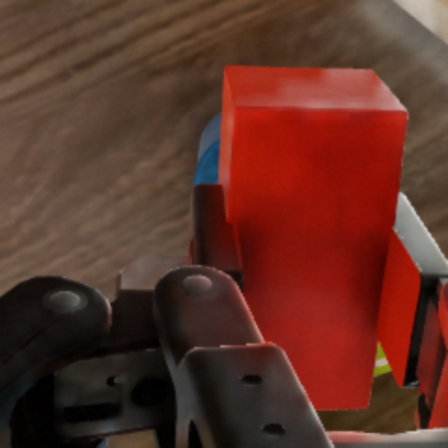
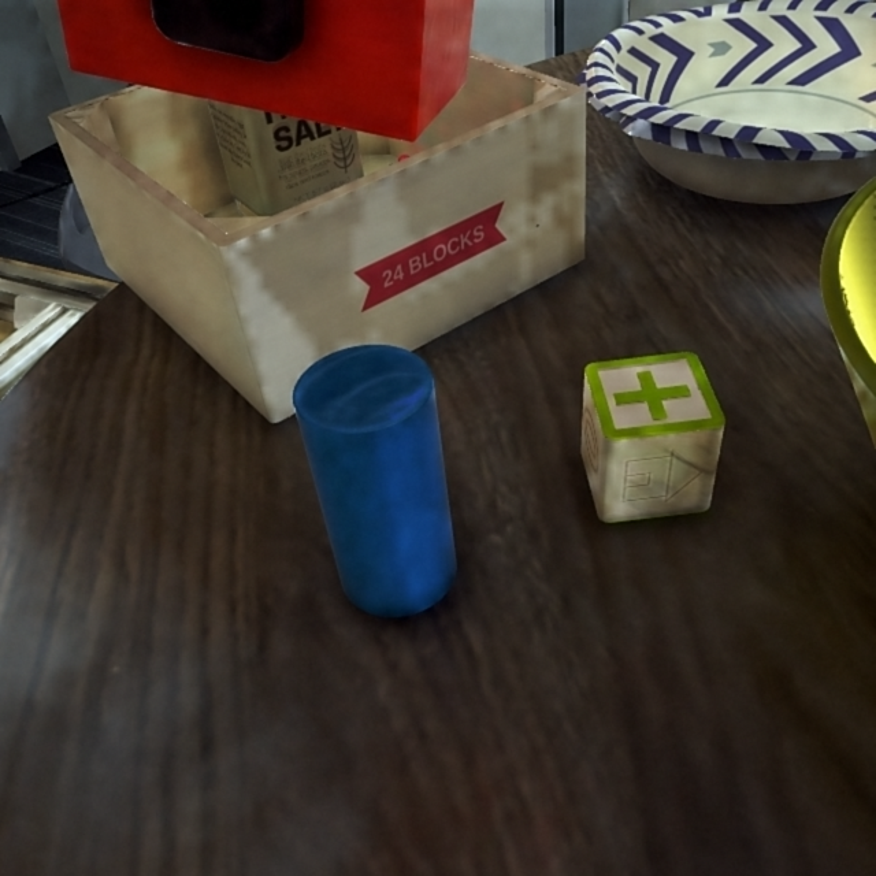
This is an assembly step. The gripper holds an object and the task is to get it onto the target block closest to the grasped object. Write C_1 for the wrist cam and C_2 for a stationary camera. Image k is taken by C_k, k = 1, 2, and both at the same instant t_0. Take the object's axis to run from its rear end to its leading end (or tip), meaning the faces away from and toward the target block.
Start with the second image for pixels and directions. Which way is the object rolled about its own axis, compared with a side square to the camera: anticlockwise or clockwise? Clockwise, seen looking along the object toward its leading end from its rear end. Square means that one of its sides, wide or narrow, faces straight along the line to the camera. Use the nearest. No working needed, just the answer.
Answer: Clockwise
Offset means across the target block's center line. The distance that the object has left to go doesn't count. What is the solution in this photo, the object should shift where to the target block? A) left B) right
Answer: B
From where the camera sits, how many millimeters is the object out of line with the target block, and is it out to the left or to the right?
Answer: 4.7 mm, to the left
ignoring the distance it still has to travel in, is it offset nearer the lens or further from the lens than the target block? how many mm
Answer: further from the lens, 9.5 mm
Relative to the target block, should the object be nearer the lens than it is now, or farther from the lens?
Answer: Nearer
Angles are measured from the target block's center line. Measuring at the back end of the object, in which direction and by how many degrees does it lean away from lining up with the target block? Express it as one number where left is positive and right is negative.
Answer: -10°
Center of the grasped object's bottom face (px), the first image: (287, 208)
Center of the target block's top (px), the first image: (247, 184)
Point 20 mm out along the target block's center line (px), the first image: (249, 201)
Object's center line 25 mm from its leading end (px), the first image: (306, 262)
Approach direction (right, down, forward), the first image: [-0.01, -0.03, 1.00]
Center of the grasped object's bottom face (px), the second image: (274, 78)
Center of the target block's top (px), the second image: (362, 385)
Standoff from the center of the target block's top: 61.1 mm
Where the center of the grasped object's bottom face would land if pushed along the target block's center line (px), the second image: (335, 363)
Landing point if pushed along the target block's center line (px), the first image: (271, 154)
